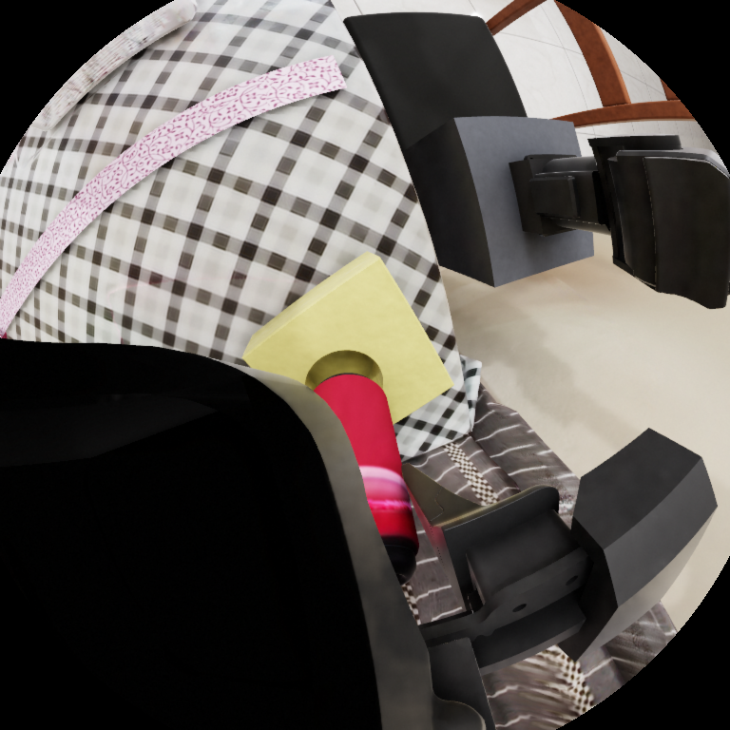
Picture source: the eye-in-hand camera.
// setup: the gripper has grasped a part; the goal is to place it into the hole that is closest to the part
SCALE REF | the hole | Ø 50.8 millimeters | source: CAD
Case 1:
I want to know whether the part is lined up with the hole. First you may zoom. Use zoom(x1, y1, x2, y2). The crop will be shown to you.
zoom(280, 280, 440, 440)
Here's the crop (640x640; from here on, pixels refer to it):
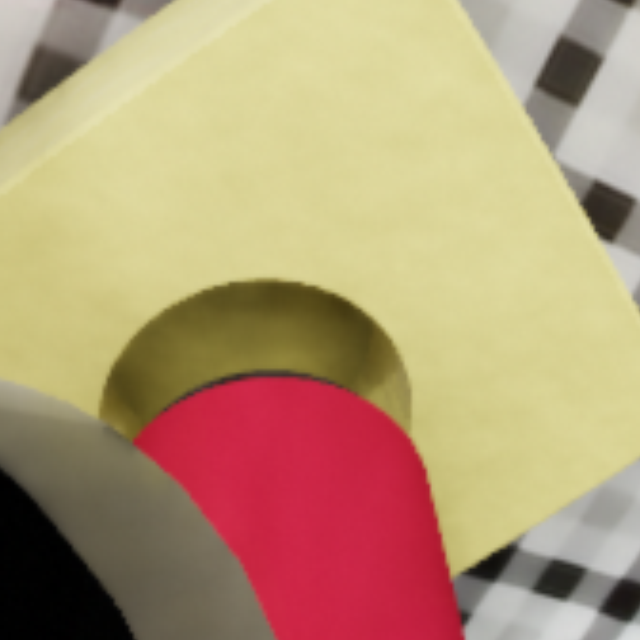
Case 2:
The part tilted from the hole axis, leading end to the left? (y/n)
No
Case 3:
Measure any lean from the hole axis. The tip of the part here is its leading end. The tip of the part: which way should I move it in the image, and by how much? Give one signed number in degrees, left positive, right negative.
3°
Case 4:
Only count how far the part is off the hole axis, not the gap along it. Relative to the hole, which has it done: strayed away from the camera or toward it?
away
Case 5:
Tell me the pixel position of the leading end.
[265, 488]
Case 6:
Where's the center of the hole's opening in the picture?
[257, 423]
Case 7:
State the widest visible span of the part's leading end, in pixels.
279
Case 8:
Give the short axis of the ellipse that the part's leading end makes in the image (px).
225
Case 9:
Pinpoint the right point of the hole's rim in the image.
[411, 390]
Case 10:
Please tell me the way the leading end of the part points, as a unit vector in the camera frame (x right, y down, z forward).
[-0.12, -0.47, 0.87]
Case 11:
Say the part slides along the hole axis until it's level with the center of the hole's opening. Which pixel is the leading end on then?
[260, 464]
